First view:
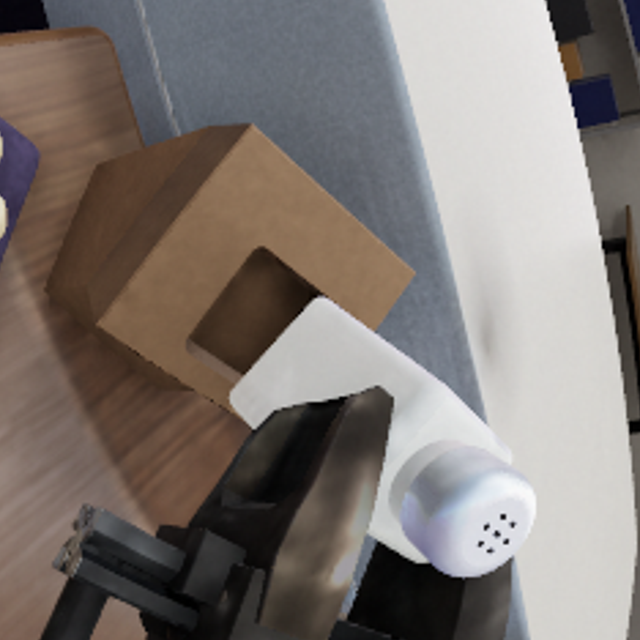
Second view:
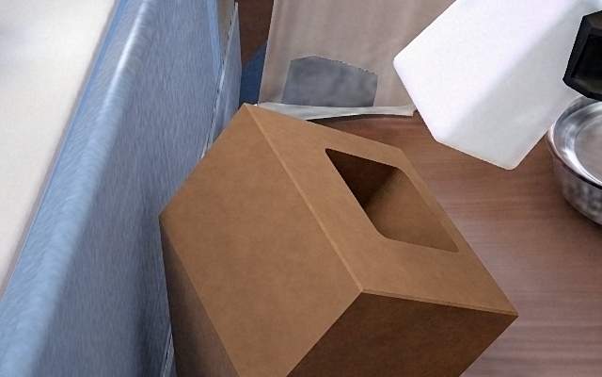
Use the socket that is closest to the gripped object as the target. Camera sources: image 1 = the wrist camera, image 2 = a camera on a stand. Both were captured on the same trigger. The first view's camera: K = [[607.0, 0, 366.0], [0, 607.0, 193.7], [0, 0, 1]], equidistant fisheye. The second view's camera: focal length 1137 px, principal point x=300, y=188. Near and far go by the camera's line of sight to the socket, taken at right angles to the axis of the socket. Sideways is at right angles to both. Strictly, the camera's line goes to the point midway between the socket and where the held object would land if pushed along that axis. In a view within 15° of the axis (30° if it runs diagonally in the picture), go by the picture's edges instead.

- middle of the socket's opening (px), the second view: x=392, y=200
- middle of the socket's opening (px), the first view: x=267, y=330

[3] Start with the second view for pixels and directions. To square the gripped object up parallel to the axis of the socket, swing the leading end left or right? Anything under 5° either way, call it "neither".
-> neither
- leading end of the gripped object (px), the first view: x=316, y=383
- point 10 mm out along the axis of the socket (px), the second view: x=413, y=176

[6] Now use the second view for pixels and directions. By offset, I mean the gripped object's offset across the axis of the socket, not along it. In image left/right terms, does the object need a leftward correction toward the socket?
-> No

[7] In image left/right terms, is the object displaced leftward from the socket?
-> Yes

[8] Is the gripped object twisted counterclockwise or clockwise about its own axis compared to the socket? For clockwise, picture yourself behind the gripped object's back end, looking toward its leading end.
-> clockwise

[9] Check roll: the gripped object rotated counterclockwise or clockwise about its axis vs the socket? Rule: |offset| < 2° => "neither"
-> clockwise
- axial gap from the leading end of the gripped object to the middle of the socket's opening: 28.9 mm
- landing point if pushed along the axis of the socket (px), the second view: x=389, y=188
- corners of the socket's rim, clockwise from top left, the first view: x=259, y=241, x=348, y=313, x=276, y=410, x=179, y=347
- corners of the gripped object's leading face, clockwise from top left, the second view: x=387, y=62, x=463, y=97, x=511, y=175, x=433, y=143
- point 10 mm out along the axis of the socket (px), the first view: x=280, y=340
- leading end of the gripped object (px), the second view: x=449, y=118
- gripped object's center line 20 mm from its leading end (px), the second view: x=495, y=70

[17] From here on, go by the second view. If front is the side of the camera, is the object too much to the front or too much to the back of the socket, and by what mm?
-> Too much to the back, 6.0 mm.

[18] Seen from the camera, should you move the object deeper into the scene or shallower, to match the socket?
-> Shallower

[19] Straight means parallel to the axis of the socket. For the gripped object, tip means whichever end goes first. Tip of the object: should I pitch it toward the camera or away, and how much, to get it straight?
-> Toward, 2°

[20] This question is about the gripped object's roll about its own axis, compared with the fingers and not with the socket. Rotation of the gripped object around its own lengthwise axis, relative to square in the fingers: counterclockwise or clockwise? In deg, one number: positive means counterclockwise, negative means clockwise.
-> -5
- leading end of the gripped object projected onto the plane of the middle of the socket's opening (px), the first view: x=276, y=348
